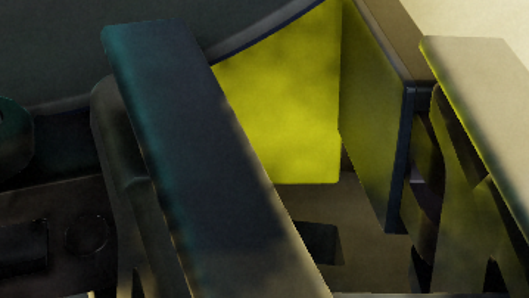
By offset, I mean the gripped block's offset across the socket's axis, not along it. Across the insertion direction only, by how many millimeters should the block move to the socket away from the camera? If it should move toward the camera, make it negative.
-6.0 mm

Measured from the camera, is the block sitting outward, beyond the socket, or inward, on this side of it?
Outward

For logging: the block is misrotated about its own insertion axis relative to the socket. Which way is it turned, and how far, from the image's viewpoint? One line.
counterclockwise 17 degrees

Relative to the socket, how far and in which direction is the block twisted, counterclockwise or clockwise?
It's twisted 17° counterclockwise.

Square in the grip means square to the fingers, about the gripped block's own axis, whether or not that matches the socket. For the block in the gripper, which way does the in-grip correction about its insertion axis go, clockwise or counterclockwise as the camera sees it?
clockwise

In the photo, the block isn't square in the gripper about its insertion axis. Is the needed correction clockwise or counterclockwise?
Clockwise

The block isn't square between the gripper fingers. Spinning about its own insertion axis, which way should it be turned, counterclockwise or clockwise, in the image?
clockwise
